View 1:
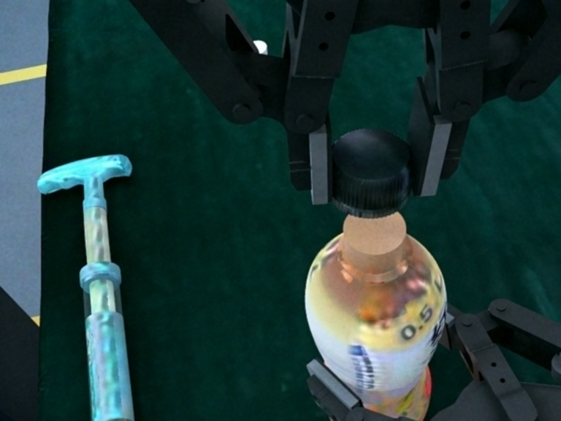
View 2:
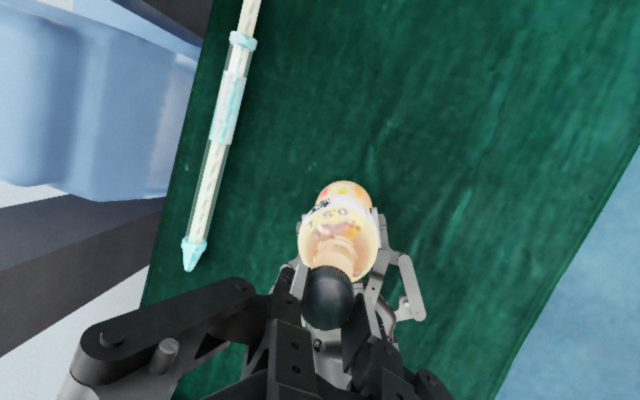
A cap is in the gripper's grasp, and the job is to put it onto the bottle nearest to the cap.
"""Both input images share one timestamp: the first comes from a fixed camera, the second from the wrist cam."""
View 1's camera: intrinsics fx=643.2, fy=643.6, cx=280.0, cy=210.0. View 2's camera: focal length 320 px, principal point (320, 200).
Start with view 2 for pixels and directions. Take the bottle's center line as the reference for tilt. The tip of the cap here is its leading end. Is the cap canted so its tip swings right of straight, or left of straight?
Left
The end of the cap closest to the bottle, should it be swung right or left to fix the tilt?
It should be swung right.
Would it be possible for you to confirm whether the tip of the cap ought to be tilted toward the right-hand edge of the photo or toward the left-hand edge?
It ought to be tilted toward the right-hand edge.
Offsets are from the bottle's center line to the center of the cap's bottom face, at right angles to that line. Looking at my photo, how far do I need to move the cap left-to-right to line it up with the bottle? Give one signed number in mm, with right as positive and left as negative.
+2.3 mm
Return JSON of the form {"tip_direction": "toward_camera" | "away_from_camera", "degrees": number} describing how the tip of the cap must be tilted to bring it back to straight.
{"tip_direction": "toward_camera", "degrees": 6}
